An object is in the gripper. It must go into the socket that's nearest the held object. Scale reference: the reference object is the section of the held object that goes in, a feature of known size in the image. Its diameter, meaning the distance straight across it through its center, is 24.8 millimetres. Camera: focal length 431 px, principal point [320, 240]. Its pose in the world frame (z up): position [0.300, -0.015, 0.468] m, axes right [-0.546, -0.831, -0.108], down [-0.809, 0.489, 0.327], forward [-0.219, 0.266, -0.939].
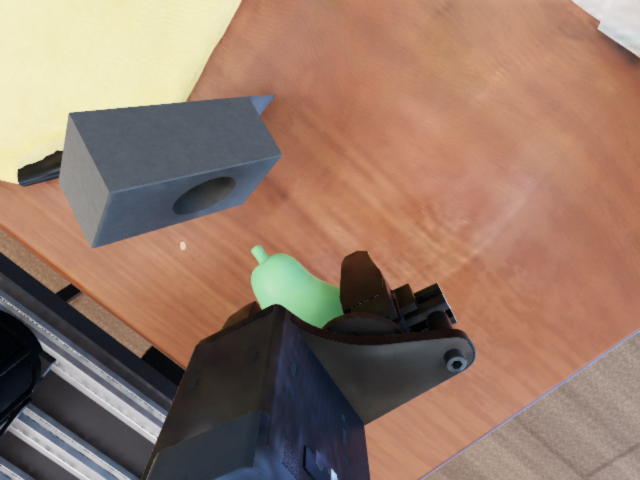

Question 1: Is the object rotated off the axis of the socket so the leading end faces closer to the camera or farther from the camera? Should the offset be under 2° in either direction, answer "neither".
closer
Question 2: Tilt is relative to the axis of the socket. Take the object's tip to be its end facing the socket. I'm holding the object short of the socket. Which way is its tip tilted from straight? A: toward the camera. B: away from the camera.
A
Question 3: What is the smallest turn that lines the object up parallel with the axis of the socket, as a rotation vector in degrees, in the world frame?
[-2, 7, -3]
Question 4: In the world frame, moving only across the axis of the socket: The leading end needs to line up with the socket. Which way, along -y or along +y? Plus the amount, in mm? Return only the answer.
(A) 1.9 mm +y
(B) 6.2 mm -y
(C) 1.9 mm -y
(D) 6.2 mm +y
D
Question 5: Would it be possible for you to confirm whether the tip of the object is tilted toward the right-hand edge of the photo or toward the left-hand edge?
It is tilted toward the left-hand edge.
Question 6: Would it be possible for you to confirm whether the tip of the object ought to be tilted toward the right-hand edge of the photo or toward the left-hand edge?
It ought to be tilted toward the right-hand edge.
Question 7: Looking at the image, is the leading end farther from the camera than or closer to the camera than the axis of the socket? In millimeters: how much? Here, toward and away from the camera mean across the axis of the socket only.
farther, 1.3 mm
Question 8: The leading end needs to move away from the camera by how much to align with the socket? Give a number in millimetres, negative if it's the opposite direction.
-1.3
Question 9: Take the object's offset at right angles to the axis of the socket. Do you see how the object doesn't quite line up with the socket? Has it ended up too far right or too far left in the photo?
It's ended up too far right.
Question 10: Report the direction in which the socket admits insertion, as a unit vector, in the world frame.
[0.93, 0.03, -0.36]
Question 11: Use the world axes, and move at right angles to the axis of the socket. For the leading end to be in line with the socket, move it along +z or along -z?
+z
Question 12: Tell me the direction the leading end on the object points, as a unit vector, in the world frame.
[0.97, 0.10, -0.23]
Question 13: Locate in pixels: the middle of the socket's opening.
[204, 196]
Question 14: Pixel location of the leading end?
[254, 247]
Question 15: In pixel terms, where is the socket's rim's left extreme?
[173, 212]
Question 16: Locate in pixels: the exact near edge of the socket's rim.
[197, 184]
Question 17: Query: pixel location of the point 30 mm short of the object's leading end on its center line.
[299, 309]
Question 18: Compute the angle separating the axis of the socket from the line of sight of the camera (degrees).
69.7°
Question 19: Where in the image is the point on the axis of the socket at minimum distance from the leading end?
[237, 255]
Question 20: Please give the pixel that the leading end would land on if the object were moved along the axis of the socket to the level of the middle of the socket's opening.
[222, 188]
